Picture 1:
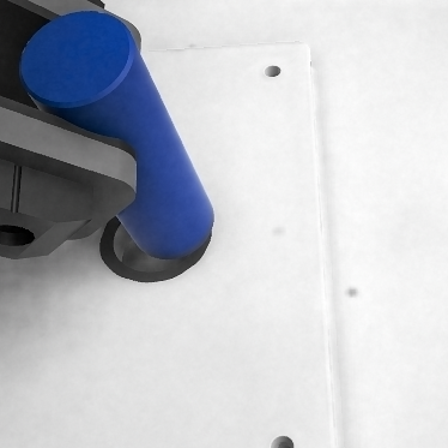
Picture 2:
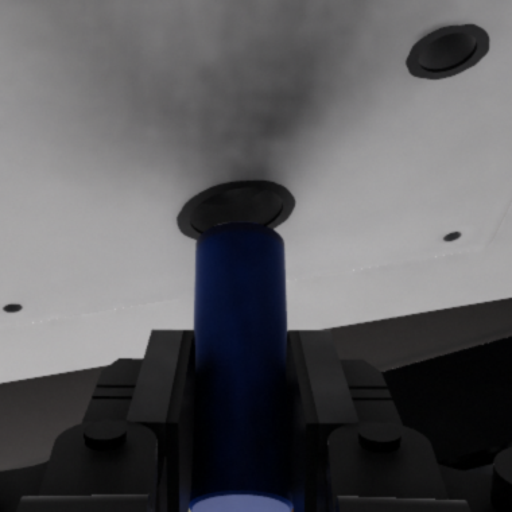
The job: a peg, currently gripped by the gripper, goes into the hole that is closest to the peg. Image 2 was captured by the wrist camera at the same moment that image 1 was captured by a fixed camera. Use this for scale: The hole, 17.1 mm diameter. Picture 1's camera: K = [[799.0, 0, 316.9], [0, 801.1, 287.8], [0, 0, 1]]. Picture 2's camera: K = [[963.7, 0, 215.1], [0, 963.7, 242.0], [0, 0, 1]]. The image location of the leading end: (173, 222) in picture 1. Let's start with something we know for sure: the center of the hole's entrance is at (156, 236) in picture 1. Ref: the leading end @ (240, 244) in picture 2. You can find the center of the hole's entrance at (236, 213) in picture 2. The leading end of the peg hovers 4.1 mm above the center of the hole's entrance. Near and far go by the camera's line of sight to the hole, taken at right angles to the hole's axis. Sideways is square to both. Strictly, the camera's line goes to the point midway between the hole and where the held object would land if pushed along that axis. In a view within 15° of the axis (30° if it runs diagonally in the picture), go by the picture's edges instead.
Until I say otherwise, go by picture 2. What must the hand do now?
Swing the peg's tail end 10° right and 5° to the far side, pivoting on its leading end. Shift the peg 1 mm right and 4 mm to the near side. Then guide it straight in.

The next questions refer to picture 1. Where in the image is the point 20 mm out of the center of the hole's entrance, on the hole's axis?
(132, 167)

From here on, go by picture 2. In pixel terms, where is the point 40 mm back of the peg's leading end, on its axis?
(240, 454)

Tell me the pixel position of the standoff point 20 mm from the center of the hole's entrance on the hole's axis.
(257, 313)

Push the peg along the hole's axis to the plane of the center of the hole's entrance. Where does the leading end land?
(236, 225)

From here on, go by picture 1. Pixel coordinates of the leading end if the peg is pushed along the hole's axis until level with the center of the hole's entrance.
(177, 235)

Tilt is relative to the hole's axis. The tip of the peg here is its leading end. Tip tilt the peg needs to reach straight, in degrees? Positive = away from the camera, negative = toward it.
-9°

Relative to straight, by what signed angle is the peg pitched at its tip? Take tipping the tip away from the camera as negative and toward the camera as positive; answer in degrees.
-9°
